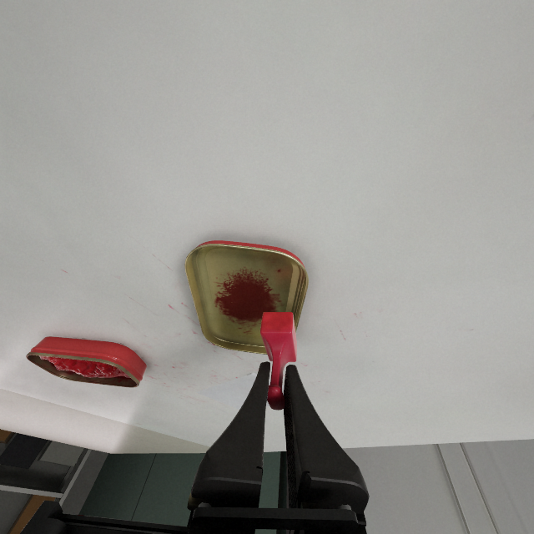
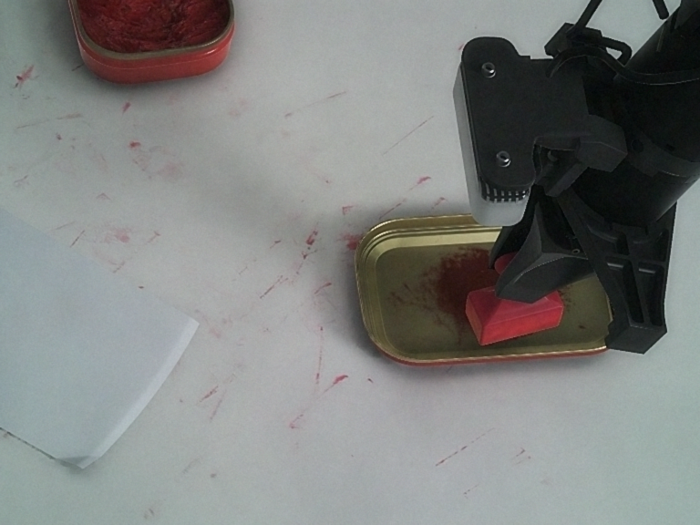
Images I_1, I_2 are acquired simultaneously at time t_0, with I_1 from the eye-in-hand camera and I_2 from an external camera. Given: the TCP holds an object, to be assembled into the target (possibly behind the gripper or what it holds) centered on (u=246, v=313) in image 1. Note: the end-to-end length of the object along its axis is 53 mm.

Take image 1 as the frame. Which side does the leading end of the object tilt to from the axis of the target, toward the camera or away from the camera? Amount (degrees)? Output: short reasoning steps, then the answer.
If it were straight, the object would be seen about 58° from end-on
It's seen about 58° from end-on
Its rear end leans 58 - 58 = 0°
=> 0 degrees
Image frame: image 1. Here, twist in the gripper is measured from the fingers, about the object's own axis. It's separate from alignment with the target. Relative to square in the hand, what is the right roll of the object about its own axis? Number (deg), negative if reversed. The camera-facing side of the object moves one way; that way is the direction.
-12
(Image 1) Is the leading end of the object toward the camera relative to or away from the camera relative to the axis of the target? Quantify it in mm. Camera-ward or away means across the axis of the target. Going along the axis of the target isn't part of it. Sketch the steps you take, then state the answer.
Image 1: leading end at (281, 327), target at (246, 313)
Image 2: leading end at (511, 318), target at (494, 282)
Let g be the gap along the axis, d the offset away from image 1's camera, and s the offset to the right in image 1
s ≈ 28.6 mm
In image 1 it looks 5.2 mm out along the axis: 0.83 g + 0.56 d - 0.05 s = 5.2
In image 2 it looks 11.7 mm across the axis (right is positive): -0.96 d + 0.28 s = 11.7
Solving: g = 10.6 mm, d = -3.8 mm
=> 3.8 mm toward
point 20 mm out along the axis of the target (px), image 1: (241, 335)
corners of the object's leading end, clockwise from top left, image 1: (262, 311), (292, 311), (297, 342), (271, 341)
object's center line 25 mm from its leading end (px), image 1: (278, 360)
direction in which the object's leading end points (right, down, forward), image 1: [0.11, -0.68, 0.73]
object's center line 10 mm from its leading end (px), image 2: (514, 307)
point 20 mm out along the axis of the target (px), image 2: (499, 259)
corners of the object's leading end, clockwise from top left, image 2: (464, 311), (543, 291), (559, 326), (480, 346)
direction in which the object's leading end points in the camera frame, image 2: [-0.07, 0.57, 0.82]
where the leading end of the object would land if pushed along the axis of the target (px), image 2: (509, 331)
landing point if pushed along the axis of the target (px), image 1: (282, 316)
